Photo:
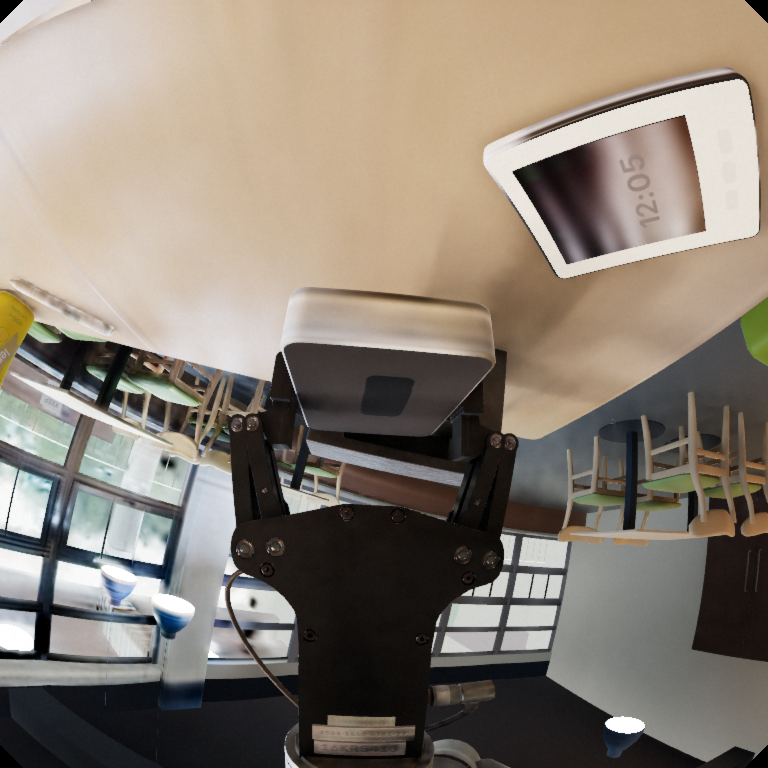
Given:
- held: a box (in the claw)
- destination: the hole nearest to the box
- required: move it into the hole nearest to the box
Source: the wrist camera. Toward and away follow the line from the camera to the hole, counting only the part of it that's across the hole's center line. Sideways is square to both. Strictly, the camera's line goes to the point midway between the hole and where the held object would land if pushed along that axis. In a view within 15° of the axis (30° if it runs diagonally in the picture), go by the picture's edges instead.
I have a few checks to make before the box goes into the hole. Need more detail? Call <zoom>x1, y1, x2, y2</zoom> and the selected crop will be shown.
<zoom>170, 240, 520, 590</zoom>
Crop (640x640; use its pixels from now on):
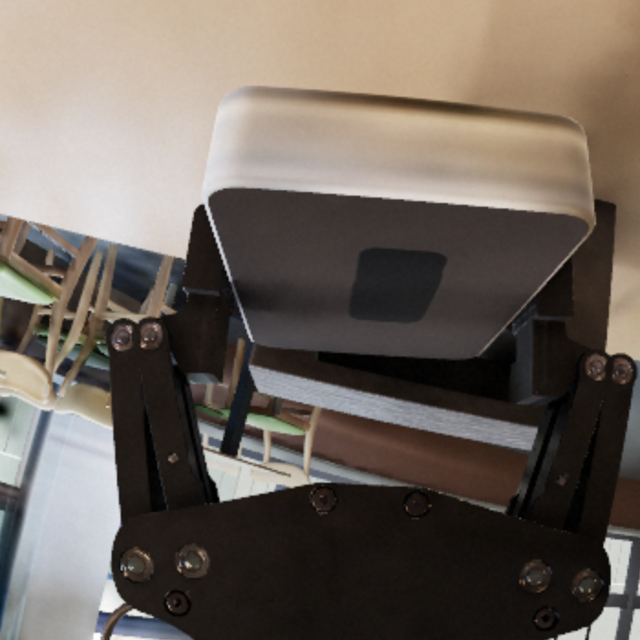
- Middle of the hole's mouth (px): (434, 349)
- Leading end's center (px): (366, 323)
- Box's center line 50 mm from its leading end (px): (384, 249)
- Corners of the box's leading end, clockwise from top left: (267, 285), (466, 299), (466, 361), (261, 347)
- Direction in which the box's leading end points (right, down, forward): [-0.11, 0.37, 0.92]
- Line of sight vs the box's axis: 17 degrees
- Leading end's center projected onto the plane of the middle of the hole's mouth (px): (365, 326)
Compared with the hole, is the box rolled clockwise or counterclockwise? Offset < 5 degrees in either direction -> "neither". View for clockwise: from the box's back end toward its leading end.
Counterclockwise
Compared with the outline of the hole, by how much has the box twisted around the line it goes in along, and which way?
Anticlockwise, 9°.
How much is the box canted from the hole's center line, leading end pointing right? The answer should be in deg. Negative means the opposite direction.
+2
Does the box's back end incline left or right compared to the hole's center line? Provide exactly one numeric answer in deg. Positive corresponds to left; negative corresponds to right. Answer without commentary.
+2
